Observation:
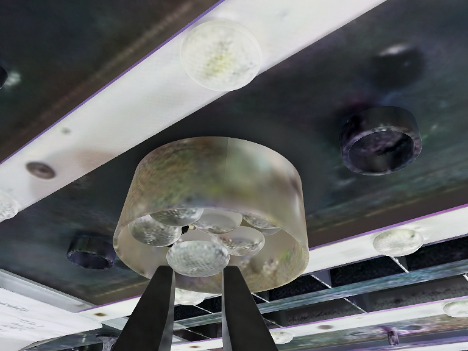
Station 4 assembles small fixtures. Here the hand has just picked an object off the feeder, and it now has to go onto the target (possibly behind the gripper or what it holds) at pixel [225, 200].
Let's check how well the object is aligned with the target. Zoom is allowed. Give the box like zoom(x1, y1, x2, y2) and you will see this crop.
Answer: zoom(140, 150, 290, 300)
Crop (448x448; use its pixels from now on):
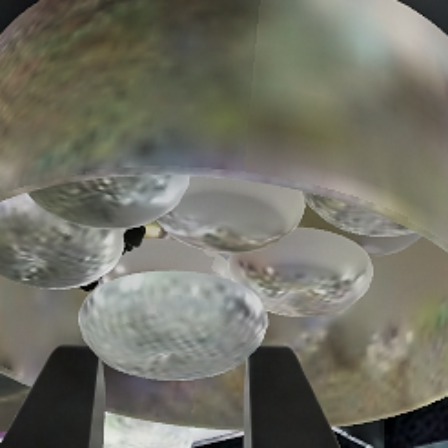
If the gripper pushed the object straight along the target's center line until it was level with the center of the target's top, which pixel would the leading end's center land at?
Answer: (192, 172)
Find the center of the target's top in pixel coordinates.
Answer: (255, 150)
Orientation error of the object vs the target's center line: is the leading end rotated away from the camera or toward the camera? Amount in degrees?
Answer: 0°
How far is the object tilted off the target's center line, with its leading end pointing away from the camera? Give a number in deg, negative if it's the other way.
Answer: 0
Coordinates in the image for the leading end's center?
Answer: (174, 312)
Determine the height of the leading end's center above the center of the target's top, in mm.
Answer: 13.8 mm
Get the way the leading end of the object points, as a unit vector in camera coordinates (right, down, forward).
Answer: [-0.02, -0.81, 0.59]
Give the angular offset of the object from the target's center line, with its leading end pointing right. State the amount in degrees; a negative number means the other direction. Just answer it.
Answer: -5
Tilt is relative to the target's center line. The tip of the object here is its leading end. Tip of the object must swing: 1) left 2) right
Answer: 2
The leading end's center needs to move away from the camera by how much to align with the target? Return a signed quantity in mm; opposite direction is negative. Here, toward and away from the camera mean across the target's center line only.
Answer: -4.7
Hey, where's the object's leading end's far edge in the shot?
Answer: (171, 350)
